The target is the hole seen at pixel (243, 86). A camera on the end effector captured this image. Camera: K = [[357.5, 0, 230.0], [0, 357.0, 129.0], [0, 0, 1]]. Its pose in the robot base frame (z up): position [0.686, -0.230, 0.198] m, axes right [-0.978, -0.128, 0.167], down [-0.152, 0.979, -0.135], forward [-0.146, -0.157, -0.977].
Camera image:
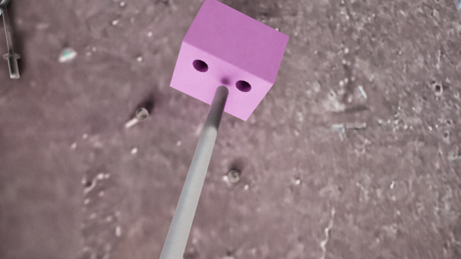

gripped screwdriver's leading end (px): [223, 88]
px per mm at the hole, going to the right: 2.5
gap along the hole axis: 3.3 mm
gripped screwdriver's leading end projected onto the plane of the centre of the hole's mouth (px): [225, 82]
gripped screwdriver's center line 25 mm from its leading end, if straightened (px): [201, 140]
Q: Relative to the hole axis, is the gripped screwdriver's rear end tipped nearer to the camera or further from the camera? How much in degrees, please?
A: nearer, 11.1°
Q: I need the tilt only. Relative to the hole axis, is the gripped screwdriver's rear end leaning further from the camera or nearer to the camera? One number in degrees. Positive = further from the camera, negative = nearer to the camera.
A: -11.1
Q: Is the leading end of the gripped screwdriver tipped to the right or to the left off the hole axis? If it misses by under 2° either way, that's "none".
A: left
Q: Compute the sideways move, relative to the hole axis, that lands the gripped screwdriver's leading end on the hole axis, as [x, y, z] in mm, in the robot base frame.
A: [-6.8, 0.9, 2.5]
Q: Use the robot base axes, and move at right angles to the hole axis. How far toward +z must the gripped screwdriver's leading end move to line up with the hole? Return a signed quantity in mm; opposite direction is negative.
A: 2.5
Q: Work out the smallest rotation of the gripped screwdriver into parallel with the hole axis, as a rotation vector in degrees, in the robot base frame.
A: [-11, 4, -3]
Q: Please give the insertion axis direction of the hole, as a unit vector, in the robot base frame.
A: [-0.25, -0.90, -0.34]
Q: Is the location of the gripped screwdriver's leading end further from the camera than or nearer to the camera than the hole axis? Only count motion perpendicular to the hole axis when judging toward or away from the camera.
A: further
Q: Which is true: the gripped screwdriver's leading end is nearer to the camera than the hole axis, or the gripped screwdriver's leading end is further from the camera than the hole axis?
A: further
